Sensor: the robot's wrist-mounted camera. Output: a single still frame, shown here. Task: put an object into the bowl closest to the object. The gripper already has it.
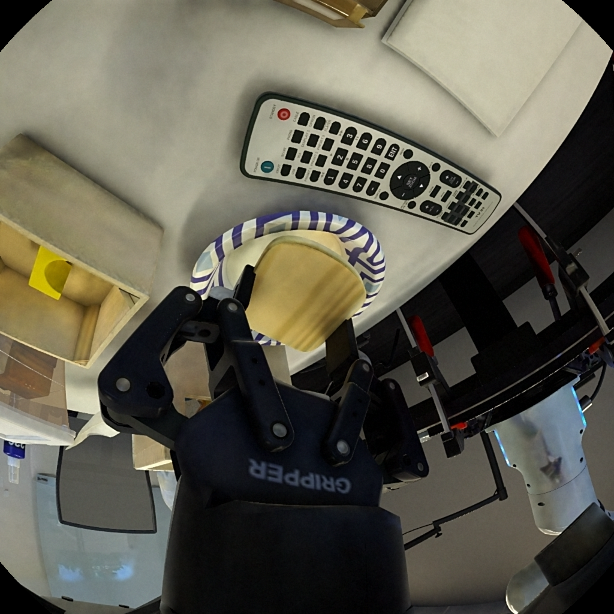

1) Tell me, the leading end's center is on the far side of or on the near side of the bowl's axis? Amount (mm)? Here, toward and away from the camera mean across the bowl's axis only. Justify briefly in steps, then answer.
Leading end at (299, 294), bowl at (291, 298)
Gap along the axis ≈ 23.3 mm
Pushed straight in, it lands at (293, 266)
Its miss has a component of 30.7 px to the near side
Scale that way ≈ 0.9 px/mm
Offset = 30.7 / 0.9 = 34.1 mm
Answer: 34.1 mm to the near side
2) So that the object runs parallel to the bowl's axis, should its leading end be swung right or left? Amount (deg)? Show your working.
Leading end at (299, 294)
10 mm back along its center line: (299, 304)
If it were straight, that would be at (302, 307)
The difference has a component of 2.7 px left
At about 1.73 px/mm, that's 2.7 / 1.73 = 1.6 mm
Its rear end leans asin(1.6 / 10) = 9° that way, so its leading end points right
Answer: 9° left
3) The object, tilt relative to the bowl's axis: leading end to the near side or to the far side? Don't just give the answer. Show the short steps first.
Leading end at (299, 294)
10 mm back along its center line: (299, 304)
If it were straight, that would be at (302, 307)
The difference has a component of 3.0 px to the near side
At about 0.98 px/mm, that's 3.0 / 0.98 = 3.1 mm
Its rear end leans asin(3.1 / 10) = 18° that way, so its leading end points to the far side
Answer: Far side
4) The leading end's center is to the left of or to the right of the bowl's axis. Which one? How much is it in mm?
6.0 mm right
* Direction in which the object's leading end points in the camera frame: [-0.01, -0.62, 0.78]
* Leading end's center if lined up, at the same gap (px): (297, 324)
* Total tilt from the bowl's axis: 20°
